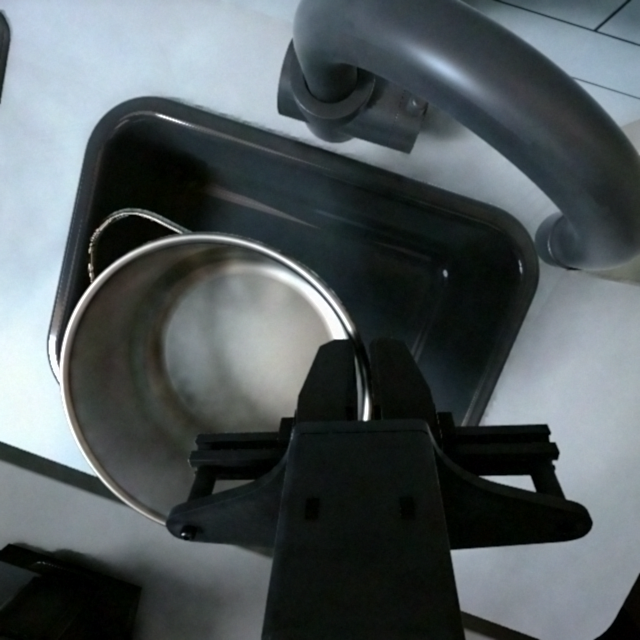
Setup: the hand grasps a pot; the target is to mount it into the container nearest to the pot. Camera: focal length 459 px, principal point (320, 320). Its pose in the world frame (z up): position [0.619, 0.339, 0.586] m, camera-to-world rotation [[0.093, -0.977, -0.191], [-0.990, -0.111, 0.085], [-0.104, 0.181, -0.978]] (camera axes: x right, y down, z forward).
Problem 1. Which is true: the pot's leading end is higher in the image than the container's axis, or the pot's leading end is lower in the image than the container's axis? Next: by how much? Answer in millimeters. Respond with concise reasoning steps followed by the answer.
Leading end at (247, 358), container at (274, 320)
Gap along the axis ≈ 26.5 mm
Pushed straight in, it lands at (260, 345)
Its miss has a component of 25.1 px down in the image
Scale that way ≈ 1.83 px/mm
Offset = 25.1 / 1.83 = 13.7 mm
=> lower, 13.7 mm
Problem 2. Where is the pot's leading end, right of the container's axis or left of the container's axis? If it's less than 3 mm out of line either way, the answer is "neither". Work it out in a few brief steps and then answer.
Leading end at (247, 358), container at (274, 320)
Gap along the axis ≈ 26.5 mm
Pushed straight in, it lands at (260, 345)
Its miss has a component of 15.0 px left
Scale that way ≈ 1.84 px/mm
Offset = 15.0 / 1.84 = 8.2 mm
=> left
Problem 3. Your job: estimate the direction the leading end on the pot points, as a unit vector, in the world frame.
[0.01, 0.00, -1.00]
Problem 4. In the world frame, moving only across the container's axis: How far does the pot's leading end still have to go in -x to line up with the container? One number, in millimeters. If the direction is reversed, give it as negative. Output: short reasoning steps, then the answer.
Move right ≈ 8.1 mm, along [0.09, -1.00, 0.00]
Move down in the image ≈ -13.7 mm, along [-1.00, -0.09, 0.00]
x: 8.1 × 0.09 + -13.7 × -1.0 = 14.4 mm
=> -14.4
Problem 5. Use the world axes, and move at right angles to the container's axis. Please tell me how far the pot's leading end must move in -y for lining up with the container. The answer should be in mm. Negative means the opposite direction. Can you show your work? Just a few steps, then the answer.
Move right ≈ 8.1 mm, along [0.09, -1.00, 0.00]
Move down in the image ≈ -13.7 mm, along [-1.00, -0.09, 0.00]
y: 8.1 × -1.0 + -13.7 × -0.09 = -6.9 mm
=> +6.9
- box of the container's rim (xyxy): [49, 98, 542, 521]
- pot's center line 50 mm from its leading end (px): (212, 394)
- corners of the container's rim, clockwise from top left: (110, 98), (542, 241), (423, 521), (49, 386)
